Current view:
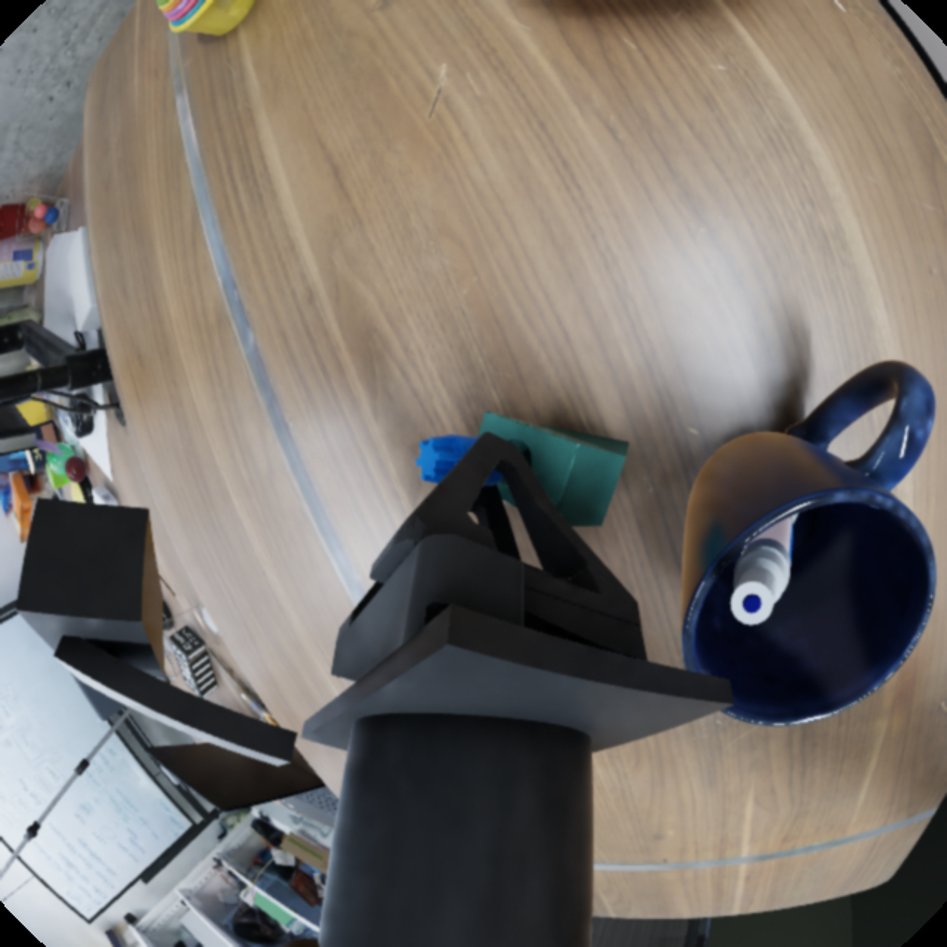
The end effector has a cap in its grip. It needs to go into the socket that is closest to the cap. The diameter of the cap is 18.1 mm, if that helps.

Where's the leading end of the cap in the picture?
(491, 461)
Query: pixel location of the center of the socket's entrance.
(512, 462)
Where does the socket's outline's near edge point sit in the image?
(531, 465)
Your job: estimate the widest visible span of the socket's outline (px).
49 px
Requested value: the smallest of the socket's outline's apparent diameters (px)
37 px
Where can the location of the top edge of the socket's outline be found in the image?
(516, 438)
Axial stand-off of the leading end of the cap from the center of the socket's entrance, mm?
12 mm
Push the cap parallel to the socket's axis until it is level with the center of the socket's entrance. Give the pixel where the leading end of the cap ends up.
(513, 465)
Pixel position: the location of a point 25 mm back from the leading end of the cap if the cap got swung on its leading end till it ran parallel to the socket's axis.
(440, 454)
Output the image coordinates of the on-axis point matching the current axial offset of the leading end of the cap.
(491, 459)
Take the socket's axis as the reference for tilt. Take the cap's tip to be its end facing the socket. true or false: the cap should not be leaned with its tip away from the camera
false
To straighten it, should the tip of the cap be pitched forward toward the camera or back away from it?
The tip should be pitched back away from the camera.
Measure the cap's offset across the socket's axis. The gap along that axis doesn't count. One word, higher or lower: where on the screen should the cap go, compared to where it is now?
higher
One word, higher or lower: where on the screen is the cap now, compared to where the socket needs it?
lower
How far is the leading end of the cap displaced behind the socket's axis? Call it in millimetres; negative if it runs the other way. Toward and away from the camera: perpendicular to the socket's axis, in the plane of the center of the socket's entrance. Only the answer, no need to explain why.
0
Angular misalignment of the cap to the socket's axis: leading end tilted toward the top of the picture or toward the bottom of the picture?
Up
